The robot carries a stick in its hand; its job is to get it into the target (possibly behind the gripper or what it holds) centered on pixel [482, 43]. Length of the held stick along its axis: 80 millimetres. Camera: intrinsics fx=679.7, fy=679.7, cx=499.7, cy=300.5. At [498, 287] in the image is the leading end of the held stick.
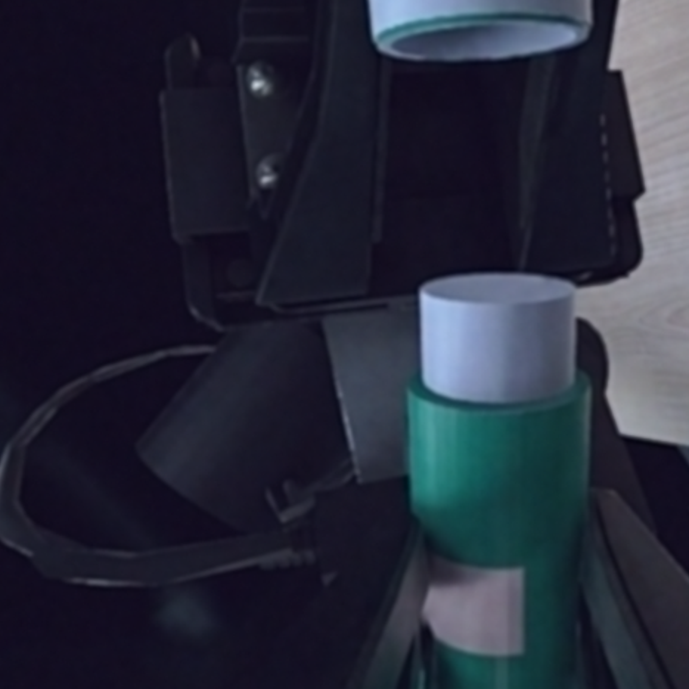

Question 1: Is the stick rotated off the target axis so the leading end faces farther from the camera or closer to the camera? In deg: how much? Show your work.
If it were straight, the stick would be seen about 100° from end-on
It's seen about 101° from end-on
Its rear end leans 101 - 100 = 1° farther from the camera, so its leading end points closer to the camera
=> Closer, 1 degree

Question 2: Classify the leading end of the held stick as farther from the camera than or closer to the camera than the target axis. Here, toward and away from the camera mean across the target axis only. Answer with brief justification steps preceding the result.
Leading end at [498, 287], target at [482, 43]
Gap along the axis ≈ 29.3 mm
Pushed straight in, it lands at [484, 47]
Its miss has a component of 4.9 px farther from the camera
Scale that way ≈ 1.45 px/mm
Offset = 4.9 / 1.45 = 3.4 mm
=> Farther
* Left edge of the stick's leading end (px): [420, 287]
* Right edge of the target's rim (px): [575, 37]
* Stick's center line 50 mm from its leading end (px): [499, 628]
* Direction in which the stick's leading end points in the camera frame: [0.00, -0.98, -0.21]
